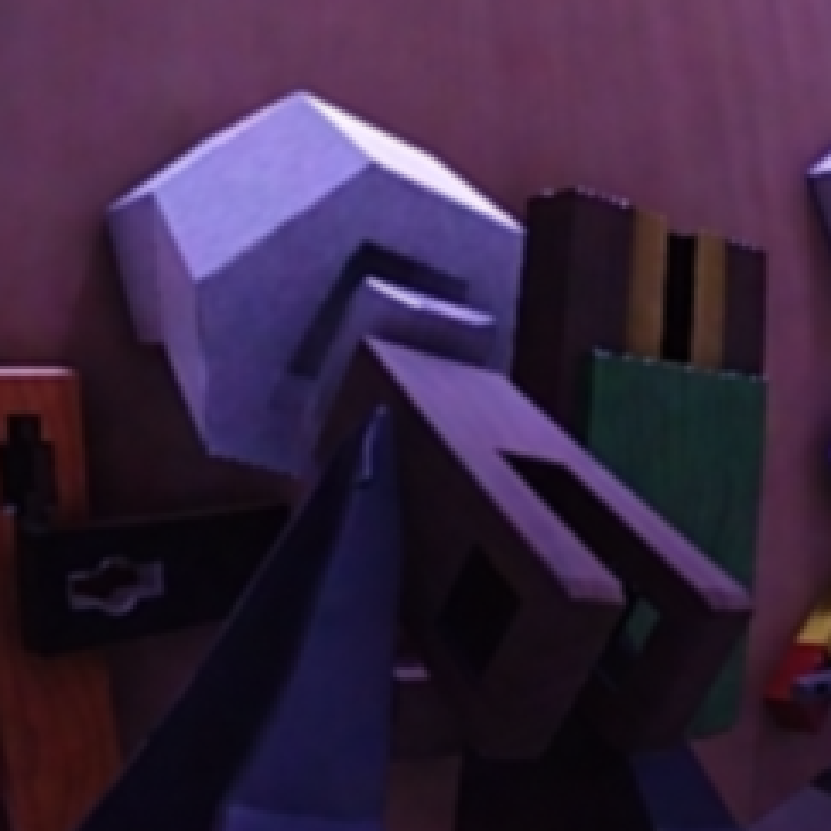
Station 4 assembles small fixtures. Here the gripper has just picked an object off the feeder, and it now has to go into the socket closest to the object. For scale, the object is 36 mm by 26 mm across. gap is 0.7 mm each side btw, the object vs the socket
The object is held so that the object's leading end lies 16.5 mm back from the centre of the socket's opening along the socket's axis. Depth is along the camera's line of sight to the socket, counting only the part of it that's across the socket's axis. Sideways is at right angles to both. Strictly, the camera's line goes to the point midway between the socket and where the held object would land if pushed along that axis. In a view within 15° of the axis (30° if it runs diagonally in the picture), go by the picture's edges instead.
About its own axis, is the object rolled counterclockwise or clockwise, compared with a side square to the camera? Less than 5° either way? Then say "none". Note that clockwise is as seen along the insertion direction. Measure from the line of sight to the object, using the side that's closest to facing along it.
counterclockwise

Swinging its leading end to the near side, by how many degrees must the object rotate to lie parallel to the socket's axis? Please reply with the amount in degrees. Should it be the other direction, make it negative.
13

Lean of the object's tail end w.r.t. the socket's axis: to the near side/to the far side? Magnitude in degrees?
near side, 13°

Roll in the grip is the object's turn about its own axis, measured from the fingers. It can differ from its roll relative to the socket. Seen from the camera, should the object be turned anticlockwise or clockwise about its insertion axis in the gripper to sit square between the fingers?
Clockwise

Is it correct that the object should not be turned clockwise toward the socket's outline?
No

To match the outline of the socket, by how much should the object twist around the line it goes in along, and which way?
Clockwise, 5°.

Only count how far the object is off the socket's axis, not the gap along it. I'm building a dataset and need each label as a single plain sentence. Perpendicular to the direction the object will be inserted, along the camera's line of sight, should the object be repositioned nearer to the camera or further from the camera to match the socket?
It should be repositioned further from the camera.

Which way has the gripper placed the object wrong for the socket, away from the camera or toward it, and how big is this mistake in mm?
Toward the camera, 3.2 mm.

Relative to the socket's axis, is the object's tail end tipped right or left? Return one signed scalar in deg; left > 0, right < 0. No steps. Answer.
0

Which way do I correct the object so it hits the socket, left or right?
right

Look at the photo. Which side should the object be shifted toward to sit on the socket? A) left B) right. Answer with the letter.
B

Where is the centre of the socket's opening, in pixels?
(369,345)

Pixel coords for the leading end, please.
(388,390)

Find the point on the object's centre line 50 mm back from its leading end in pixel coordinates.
(508,543)

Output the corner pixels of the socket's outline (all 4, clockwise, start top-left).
(360,237), (473,284), (378,438), (262,406)

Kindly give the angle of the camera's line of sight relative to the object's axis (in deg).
30°

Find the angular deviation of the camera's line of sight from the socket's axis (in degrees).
40°

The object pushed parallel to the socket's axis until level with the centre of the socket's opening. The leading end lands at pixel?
(352,341)

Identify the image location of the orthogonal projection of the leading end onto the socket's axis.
(406,393)
